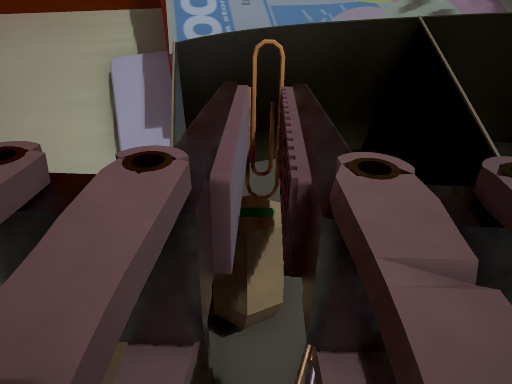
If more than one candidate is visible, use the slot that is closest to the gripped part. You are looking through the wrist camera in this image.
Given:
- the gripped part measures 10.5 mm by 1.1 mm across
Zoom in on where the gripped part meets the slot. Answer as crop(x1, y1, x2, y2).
crop(160, 70, 350, 260)
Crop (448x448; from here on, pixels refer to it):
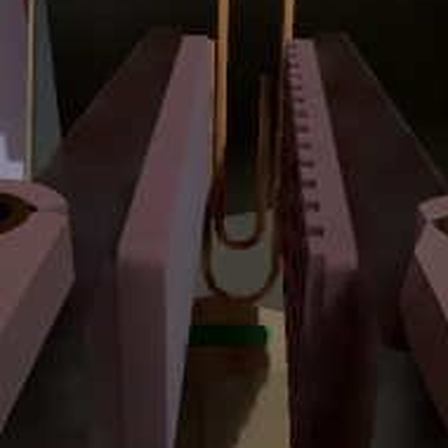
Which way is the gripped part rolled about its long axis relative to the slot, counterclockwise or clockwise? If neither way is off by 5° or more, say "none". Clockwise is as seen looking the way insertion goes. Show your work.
Across its leading end, its midline runs from (213, 302) to (266, 304)
Matched to the slot, that would run from (213, 303) to (266, 304)
So it's rolled about 1° clockwise
Answer: none
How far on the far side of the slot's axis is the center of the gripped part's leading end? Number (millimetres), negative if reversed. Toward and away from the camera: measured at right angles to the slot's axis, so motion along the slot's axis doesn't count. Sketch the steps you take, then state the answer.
Leading end at (239, 303), slot at (209, 334)
Gap along the axis ≈ 3.3 mm
Pushed straight in, it lands at (239, 325)
Its miss has a component of 9.3 px farther from the camera
Scale that way ≈ 3.35 px/mm
Offset = 9.3 / 3.35 = 2.8 mm
Answer: 2.8
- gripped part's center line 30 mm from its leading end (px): (246, 80)
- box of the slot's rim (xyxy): [149, 323, 268, 346]
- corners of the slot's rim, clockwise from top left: (154, 323), (267, 325), (268, 346), (149, 344)
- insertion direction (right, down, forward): [-0.01, 0.91, 0.41]
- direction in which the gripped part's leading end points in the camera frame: [-0.02, 0.91, 0.41]
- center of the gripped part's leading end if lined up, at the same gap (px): (209, 312)
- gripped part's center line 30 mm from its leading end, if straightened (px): (243, 80)
